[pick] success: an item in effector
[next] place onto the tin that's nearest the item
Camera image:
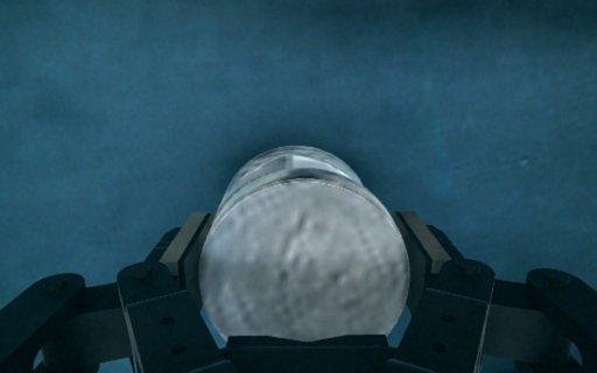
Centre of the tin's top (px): [296, 256]
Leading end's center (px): [303, 264]
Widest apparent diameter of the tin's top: 180 px
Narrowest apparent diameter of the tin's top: 161 px
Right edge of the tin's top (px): [386, 253]
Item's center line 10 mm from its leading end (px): [304, 278]
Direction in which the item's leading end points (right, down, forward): [0.00, -0.22, 0.98]
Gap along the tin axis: 6 mm
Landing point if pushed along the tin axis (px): [303, 256]
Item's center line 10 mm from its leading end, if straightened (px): [304, 280]

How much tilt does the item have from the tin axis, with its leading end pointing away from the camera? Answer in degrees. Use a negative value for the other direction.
+5

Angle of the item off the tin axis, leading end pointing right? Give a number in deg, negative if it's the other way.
0

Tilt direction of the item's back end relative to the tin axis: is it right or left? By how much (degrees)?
0°
